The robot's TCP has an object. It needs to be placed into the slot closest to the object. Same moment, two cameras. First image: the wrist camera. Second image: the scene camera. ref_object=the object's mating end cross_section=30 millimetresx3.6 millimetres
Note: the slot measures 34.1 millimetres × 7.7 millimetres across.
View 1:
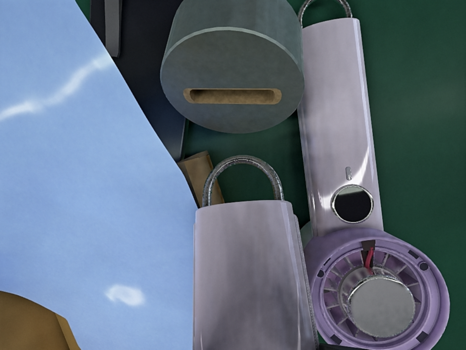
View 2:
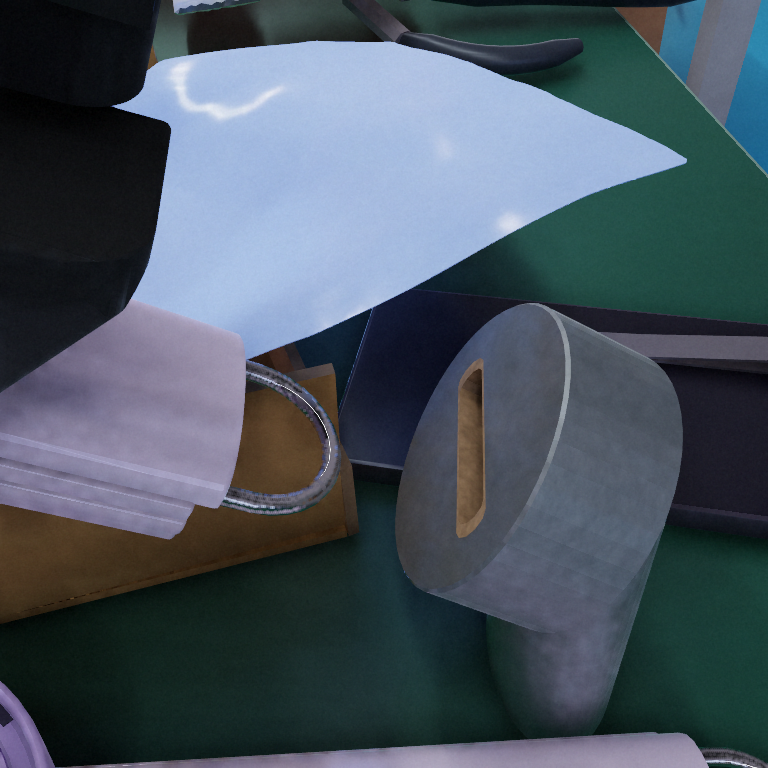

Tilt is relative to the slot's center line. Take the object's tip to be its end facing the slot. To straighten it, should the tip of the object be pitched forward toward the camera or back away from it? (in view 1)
The tip should be pitched forward toward the camera.
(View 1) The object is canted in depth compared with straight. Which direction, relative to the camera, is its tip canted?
Away from the camera
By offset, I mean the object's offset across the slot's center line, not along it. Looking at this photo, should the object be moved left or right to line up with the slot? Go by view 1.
It should be moved left.
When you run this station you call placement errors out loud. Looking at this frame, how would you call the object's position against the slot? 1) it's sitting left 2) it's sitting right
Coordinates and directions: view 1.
2
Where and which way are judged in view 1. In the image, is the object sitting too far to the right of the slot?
Yes
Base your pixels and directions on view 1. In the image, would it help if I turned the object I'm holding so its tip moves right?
Yes
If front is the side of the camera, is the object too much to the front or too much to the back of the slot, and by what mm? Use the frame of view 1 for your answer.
Too much to the back, 13 mm.
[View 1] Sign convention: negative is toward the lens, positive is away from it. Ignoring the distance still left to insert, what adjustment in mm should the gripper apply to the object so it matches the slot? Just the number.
-13
